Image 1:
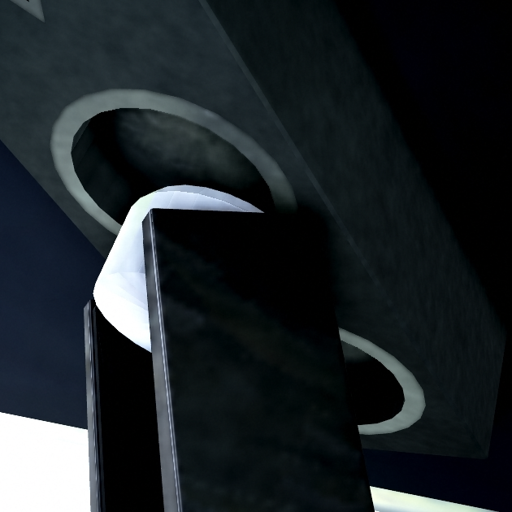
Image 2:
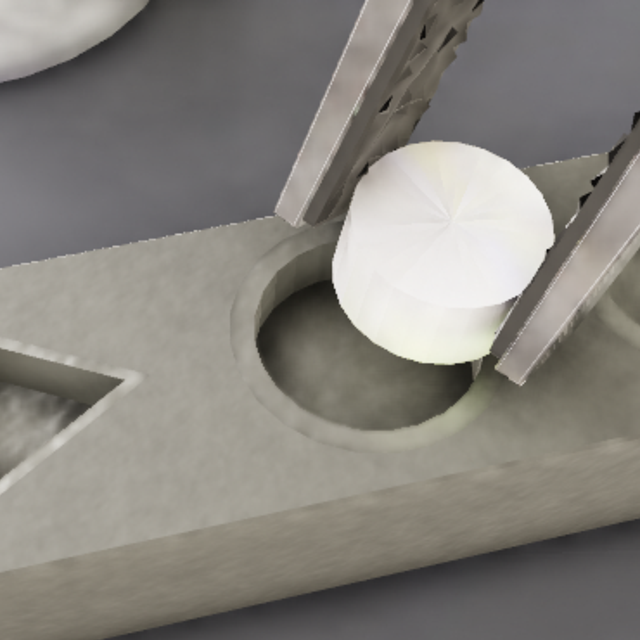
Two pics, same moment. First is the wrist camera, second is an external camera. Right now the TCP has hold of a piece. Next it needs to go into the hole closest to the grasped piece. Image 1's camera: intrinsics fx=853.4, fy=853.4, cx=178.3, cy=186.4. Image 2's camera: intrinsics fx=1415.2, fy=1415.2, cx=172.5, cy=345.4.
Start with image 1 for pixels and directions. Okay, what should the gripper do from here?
Tilt the piece's back end 4° to the near side, pivoting on its leading end. Move the piece 10.2 mm left and 4.0 mm to the near side. Then guide it straight in.
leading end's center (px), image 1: x=219, y=238
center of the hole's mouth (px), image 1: x=170, y=188
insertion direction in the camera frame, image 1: [0.35, -0.73, 0.58]
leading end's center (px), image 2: x=428, y=286
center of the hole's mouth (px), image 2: x=369, y=330
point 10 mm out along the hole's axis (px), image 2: x=377, y=291
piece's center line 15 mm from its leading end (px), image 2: x=450, y=227
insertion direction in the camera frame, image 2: [0.01, 0.54, 0.84]
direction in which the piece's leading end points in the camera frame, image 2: [-0.05, 0.51, 0.86]
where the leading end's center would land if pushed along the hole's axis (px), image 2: x=426, y=294
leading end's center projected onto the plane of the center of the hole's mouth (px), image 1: x=223, y=228
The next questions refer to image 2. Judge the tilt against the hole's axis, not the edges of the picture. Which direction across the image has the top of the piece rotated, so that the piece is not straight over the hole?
Right
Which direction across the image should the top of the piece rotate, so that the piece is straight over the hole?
Left
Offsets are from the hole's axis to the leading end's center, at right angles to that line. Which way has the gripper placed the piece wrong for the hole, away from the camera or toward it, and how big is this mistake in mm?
Away from the camera, 8.5 mm.
